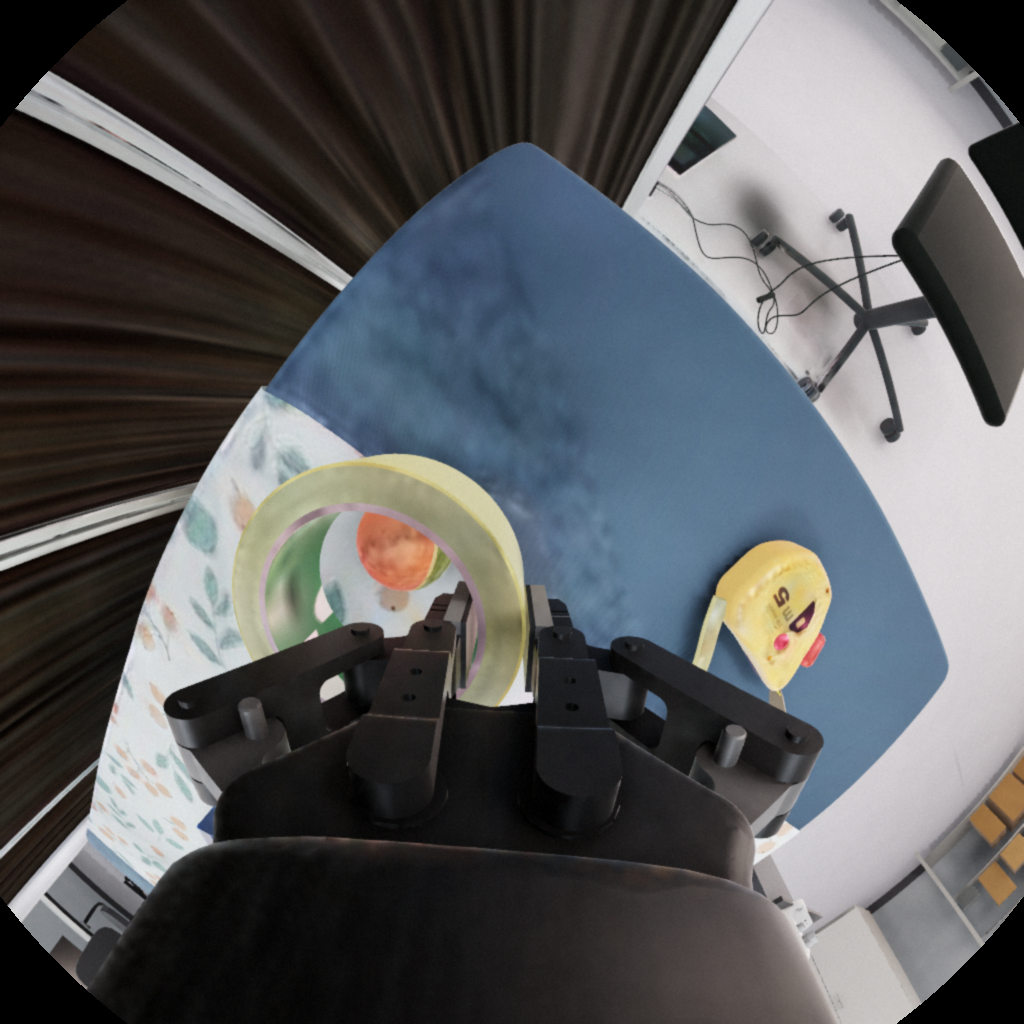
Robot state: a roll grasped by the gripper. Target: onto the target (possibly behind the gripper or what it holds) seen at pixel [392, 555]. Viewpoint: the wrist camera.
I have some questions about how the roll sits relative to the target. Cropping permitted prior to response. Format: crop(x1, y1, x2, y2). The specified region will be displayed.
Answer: crop(210, 440, 540, 770)
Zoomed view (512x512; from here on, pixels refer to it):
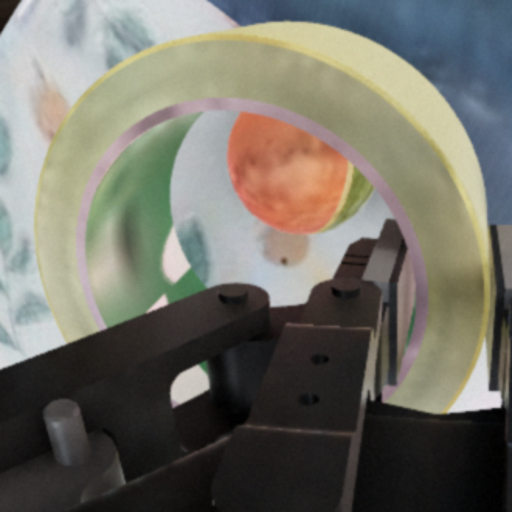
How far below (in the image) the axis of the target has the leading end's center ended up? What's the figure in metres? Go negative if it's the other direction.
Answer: 0.0068
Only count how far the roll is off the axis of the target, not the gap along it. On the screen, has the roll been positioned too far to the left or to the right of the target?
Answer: It has been positioned too far to the right.
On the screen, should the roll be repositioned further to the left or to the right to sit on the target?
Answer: It should be repositioned further to the left.
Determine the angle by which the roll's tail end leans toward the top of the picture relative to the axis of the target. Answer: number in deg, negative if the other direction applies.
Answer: 1
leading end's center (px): [294, 215]
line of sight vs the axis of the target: 24°
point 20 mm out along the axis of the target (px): [261, 202]
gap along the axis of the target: 0.0103 m
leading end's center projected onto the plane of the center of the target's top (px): [303, 202]
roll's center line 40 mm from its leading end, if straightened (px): [248, 277]
